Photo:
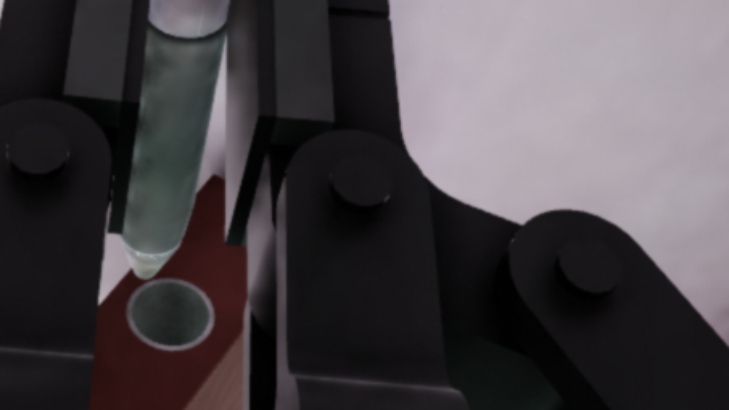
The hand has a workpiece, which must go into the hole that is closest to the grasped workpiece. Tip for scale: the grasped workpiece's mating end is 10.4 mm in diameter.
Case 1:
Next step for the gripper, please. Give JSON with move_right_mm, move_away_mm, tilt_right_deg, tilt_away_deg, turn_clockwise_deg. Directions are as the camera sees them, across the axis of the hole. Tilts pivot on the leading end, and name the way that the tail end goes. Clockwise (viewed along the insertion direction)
{"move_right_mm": 4.5, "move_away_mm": -4.2, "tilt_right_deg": -1, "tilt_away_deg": 4, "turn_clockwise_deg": 0}
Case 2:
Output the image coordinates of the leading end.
[144, 271]
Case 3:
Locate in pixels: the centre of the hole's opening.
[170, 313]
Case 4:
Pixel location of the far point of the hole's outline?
[174, 282]
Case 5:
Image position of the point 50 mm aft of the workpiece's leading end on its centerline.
[181, 27]
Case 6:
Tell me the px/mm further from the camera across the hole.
5.7
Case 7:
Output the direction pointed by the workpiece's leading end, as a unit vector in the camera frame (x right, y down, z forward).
[-0.10, 0.69, 0.72]
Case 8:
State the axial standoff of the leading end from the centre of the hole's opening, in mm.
3 mm
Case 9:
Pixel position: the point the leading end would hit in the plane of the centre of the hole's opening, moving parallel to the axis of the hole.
[142, 286]
